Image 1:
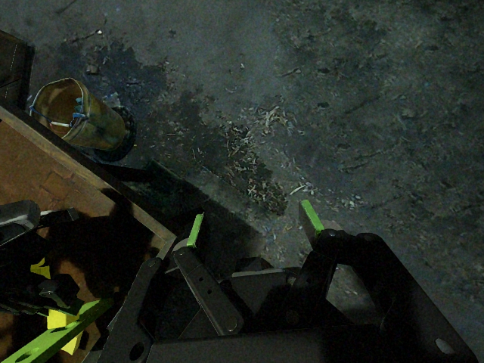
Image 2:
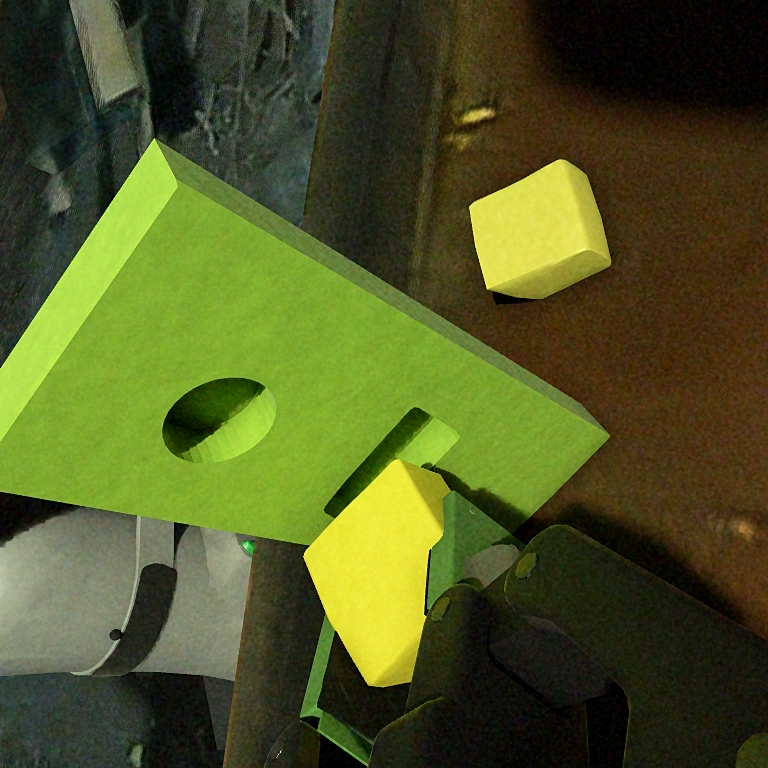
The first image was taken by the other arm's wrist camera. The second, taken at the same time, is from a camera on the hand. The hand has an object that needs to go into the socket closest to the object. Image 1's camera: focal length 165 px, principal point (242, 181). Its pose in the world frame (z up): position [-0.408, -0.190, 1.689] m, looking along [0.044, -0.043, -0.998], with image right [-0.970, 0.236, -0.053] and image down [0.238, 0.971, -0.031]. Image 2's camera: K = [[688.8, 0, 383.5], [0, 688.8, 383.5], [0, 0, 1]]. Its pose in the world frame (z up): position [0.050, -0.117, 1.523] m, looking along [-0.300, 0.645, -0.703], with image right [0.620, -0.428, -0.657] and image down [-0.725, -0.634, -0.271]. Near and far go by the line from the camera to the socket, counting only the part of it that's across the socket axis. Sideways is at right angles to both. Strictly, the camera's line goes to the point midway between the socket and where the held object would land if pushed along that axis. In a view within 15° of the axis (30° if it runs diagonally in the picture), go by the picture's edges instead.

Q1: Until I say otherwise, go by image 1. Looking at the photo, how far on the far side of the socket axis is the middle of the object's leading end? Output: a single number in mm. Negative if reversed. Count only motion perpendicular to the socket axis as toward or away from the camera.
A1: -9.6

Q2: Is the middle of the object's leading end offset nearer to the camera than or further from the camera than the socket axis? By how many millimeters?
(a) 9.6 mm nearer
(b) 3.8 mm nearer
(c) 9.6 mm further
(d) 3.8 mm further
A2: a

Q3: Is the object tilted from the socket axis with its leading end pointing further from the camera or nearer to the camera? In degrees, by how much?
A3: nearer, 1°

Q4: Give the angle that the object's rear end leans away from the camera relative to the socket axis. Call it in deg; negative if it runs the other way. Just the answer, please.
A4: +1

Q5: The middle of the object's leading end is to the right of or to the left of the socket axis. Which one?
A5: left

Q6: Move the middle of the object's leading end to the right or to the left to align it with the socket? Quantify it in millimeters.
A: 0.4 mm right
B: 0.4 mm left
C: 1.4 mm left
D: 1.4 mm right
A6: D

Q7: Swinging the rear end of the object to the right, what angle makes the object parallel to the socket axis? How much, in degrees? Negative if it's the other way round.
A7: -5

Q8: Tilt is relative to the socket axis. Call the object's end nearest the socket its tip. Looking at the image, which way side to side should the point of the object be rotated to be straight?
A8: Right
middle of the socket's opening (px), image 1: (65, 326)
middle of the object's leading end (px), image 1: (64, 323)
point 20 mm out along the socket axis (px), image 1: (63, 315)
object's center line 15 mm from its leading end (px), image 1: (63, 314)
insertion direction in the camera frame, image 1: [0.24, 0.97, -0.04]
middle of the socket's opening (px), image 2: (389, 474)
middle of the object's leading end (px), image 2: (367, 515)
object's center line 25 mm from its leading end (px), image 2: (418, 607)
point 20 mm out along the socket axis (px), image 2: (426, 537)
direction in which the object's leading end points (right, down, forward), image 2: [-0.45, -0.68, 0.58]
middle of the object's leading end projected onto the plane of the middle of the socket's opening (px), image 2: (353, 488)
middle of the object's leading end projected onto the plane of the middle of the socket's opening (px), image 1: (65, 328)
